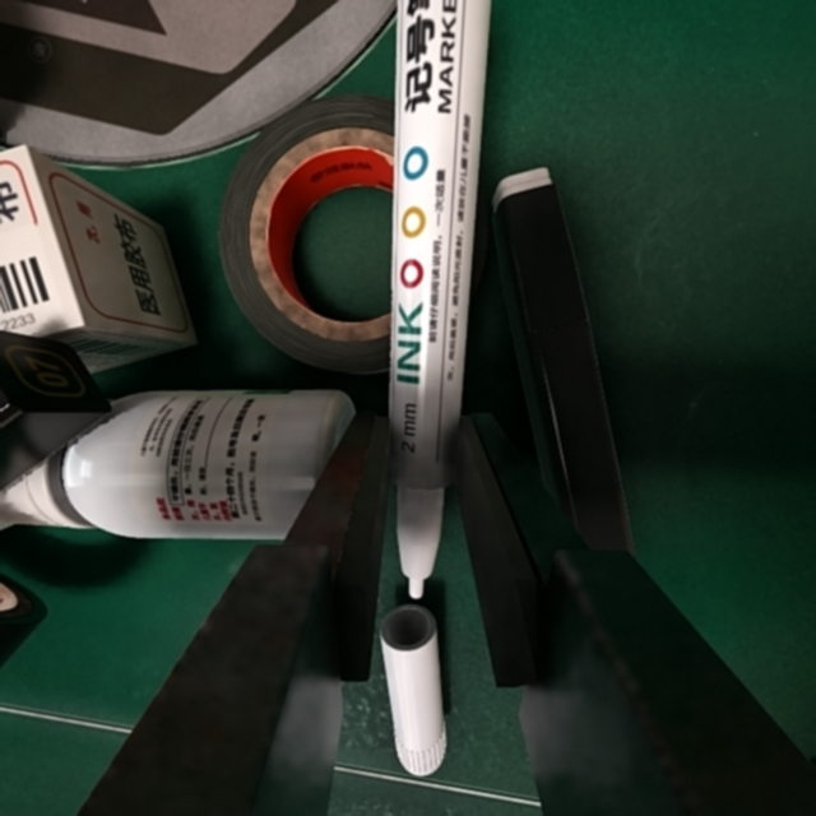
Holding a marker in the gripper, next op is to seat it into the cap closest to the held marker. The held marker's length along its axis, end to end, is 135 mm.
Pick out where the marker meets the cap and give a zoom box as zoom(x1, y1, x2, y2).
zoom(300, 460, 540, 700)
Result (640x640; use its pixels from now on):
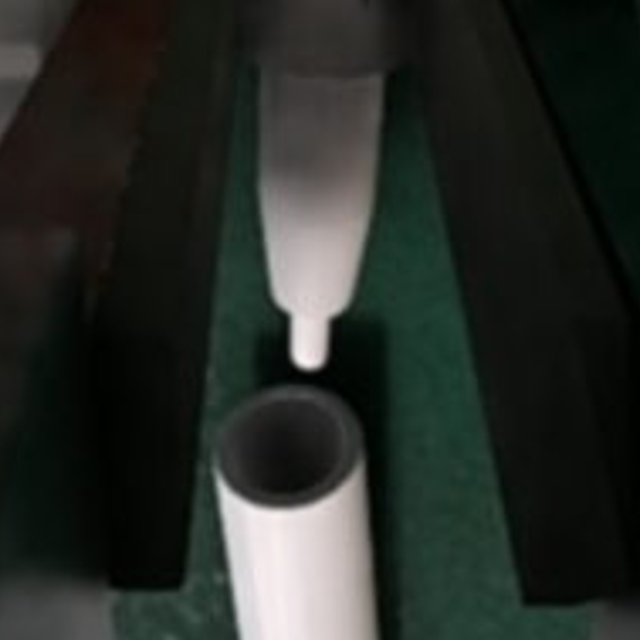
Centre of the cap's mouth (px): (287, 441)
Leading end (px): (308, 365)
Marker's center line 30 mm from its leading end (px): (322, 64)
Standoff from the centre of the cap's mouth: 12 mm
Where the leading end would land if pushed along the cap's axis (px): (319, 473)

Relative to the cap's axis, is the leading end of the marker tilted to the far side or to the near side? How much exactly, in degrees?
Far side, 2 degrees

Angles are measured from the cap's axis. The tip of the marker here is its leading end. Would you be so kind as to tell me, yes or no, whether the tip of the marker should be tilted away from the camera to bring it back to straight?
No

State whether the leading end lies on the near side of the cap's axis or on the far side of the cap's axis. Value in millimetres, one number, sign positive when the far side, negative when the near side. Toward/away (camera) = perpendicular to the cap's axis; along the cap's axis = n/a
-4

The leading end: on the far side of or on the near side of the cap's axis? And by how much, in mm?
Near side, 4 mm

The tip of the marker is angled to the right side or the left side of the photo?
It is angled to the left side.

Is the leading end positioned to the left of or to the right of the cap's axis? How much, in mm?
Right, 3 mm

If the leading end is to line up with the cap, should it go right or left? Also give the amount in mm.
Left, 3 mm
